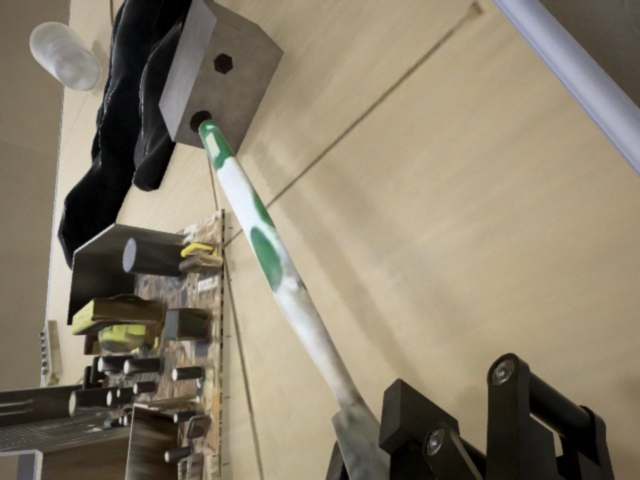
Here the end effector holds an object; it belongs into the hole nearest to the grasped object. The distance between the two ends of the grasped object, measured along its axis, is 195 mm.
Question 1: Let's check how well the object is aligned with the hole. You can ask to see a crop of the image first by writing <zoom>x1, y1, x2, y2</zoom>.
<zoom>170, 80, 270, 180</zoom>
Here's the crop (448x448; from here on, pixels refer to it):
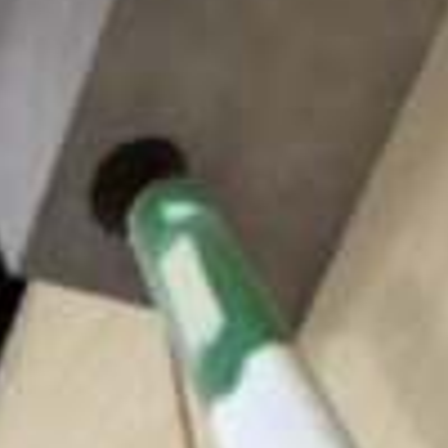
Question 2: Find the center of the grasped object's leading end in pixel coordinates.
(168, 218)
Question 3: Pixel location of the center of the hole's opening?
(138, 186)
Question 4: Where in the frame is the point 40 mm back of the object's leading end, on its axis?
(264, 402)
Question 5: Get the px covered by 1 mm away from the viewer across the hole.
7.8
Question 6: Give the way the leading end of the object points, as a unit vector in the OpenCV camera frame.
[-0.43, -0.66, 0.61]
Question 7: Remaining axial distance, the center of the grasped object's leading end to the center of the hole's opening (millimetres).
5.9 mm
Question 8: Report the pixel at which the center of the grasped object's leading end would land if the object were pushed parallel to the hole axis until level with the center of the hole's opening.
(156, 192)
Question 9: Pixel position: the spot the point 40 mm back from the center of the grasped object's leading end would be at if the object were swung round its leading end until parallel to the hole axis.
(266, 412)
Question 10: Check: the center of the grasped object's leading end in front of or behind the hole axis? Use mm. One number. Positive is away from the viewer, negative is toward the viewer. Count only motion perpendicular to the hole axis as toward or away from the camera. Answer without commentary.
1.6
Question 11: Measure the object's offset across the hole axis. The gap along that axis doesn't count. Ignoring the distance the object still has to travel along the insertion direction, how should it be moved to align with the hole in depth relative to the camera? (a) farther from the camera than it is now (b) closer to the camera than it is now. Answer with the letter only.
b
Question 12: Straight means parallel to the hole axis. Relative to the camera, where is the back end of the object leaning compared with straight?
Toward the camera
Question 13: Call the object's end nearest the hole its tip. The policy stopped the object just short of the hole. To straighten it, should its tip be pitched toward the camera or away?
Its tip should be pitched toward the camera.
